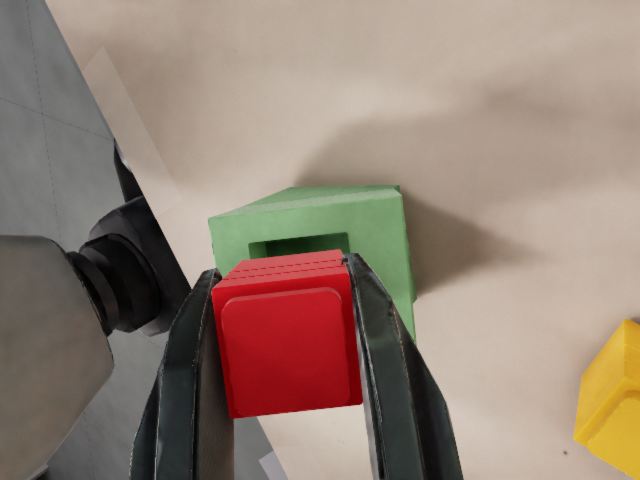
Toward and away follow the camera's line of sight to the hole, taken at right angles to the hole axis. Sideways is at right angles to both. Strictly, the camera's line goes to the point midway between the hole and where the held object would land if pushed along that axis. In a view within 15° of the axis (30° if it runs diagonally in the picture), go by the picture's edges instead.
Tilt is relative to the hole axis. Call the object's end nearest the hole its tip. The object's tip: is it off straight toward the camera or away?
Away, by 4°.
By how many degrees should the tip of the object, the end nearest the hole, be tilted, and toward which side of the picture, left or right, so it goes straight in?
4° to the right
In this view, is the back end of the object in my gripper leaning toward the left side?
No
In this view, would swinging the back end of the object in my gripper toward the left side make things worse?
No
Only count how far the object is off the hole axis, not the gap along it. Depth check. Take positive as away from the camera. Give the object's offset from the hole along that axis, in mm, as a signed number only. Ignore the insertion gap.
+1.5
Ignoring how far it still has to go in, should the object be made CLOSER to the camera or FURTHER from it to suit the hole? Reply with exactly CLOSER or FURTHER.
CLOSER
